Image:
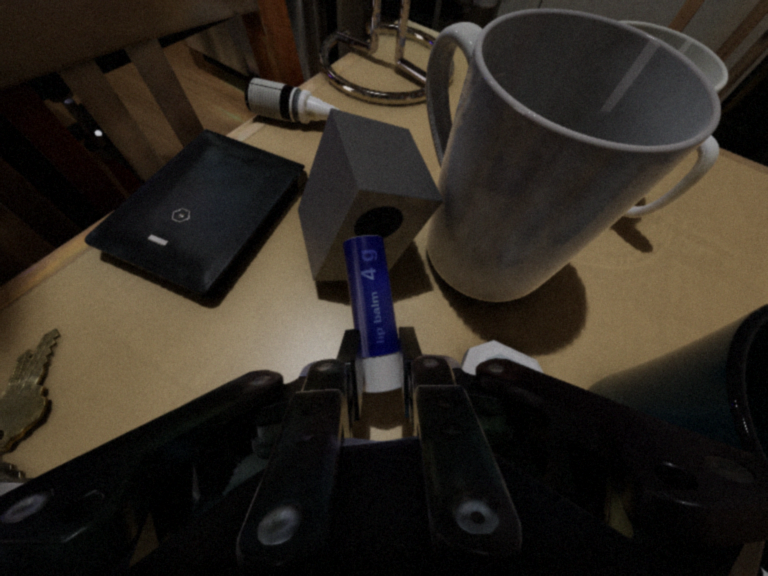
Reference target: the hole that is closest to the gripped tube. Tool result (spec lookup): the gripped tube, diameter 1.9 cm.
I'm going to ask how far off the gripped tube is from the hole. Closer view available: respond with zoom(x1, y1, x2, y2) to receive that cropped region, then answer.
zoom(260, 130, 520, 390)
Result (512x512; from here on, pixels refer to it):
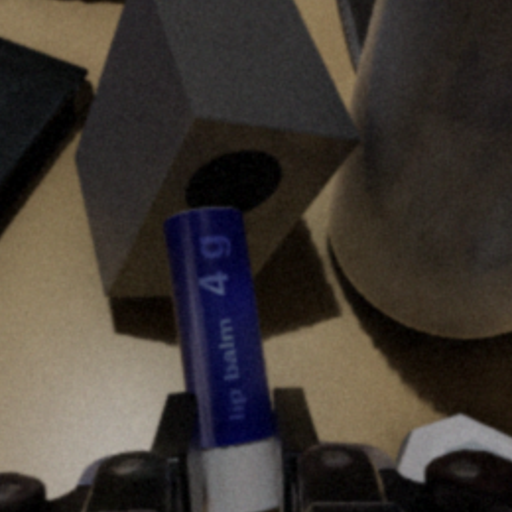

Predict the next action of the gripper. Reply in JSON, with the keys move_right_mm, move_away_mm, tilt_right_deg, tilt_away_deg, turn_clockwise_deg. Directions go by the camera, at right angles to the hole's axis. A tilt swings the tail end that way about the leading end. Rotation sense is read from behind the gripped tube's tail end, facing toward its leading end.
{"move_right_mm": 9.7, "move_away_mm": 4.6, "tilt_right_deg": 10, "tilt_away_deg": -20, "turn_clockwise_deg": 0}

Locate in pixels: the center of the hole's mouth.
(234, 186)

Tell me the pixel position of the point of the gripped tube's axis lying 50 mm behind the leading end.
(233, 431)

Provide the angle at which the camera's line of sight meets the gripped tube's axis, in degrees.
75°

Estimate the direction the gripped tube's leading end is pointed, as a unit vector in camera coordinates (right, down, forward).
[-0.15, -0.98, 0.11]

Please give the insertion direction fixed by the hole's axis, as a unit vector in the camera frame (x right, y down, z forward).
[-0.28, -0.85, 0.44]

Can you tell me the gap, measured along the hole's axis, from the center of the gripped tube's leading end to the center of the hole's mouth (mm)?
9.3 mm

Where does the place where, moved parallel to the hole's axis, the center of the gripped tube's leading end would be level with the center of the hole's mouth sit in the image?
(192, 187)

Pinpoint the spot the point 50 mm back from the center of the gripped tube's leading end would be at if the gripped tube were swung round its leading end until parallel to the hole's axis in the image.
(265, 415)

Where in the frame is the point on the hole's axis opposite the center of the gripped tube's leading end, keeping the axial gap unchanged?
(244, 215)
